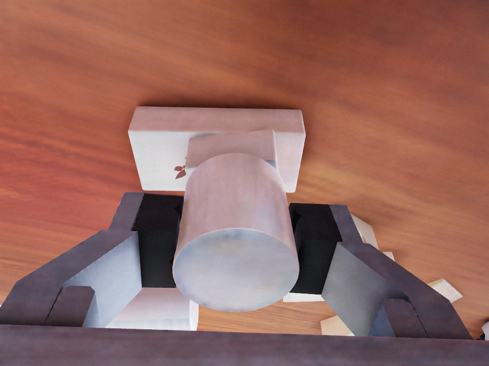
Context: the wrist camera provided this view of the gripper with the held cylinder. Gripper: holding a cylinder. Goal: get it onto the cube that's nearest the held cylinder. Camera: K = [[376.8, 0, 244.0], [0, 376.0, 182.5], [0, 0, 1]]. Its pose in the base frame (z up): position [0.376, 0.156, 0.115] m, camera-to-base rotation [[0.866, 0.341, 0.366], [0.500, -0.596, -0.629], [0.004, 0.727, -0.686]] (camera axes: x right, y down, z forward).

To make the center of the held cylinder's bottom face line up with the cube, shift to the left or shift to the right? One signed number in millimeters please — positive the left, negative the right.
0

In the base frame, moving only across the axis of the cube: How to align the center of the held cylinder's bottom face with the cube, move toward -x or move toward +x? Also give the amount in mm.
+x, 7 mm
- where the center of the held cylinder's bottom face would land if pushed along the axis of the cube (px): [235, 165]

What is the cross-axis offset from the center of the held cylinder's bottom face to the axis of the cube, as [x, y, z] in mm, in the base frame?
[7.0, -12.0, 0.0]
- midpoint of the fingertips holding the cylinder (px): [235, 215]
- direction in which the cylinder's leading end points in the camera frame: [-0.03, -0.59, 0.81]
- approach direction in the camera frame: [0.00, -0.73, 0.69]

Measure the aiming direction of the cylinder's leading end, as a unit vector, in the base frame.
[0.07, -0.17, -0.98]

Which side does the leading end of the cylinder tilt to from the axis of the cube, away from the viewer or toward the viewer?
away

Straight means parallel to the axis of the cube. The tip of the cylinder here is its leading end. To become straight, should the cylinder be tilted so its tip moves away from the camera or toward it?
It should be tilted so its tip moves toward the camera.
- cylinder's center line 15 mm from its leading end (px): [235, 230]
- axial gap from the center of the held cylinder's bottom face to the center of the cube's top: 12 mm
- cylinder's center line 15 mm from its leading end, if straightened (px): [234, 236]

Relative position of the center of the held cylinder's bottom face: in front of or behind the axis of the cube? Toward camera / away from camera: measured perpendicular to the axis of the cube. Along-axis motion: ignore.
in front

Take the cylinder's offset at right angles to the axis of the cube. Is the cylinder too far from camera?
No

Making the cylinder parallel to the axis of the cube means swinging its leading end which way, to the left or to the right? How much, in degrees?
right, 1.0°
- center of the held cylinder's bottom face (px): [235, 194]
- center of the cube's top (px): [236, 194]
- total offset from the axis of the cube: 14 mm
